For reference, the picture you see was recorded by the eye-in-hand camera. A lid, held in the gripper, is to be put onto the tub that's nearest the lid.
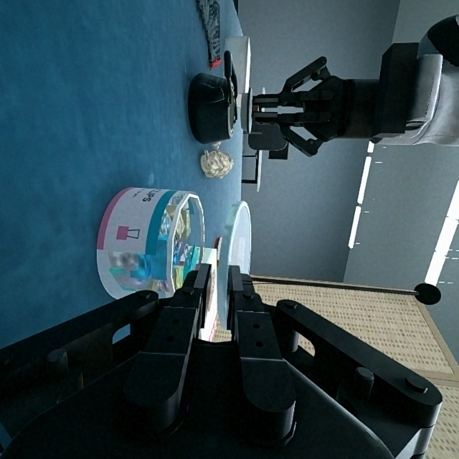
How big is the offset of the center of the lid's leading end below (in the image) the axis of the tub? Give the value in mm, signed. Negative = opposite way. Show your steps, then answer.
Leading end at (234, 263), tub at (191, 250)
Gap along the axis ≈ 38.6 mm
Pushed straight on, it lands at (188, 259)
Its miss has a component of 9.8 px toward the bottom of the picture
Scale that way ≈ 1.19 px/mm
Offset = 9.8 / 1.19 = 8.2 mm
Final answer: +8.2
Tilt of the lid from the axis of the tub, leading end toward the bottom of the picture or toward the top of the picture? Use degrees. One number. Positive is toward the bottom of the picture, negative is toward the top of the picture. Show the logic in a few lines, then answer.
Leading end at (234, 263)
10 mm back along its center line: (246, 264)
If it were straight, that would be at (246, 264)
The difference has a component of 0.1 px toward the bottom of the picture
At about 1.25 px/mm, that's 0.1 / 1.25 = 0.1 mm
Its back end leans asin(0.1 / 10) = 1° that way, so its leading end points toward the top of the picture
Final answer: -1
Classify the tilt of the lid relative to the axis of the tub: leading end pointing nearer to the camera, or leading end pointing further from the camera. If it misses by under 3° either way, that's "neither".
further
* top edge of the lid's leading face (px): (239, 202)
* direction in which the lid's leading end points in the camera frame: [-0.97, -0.06, 0.22]
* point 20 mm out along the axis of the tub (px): (214, 251)
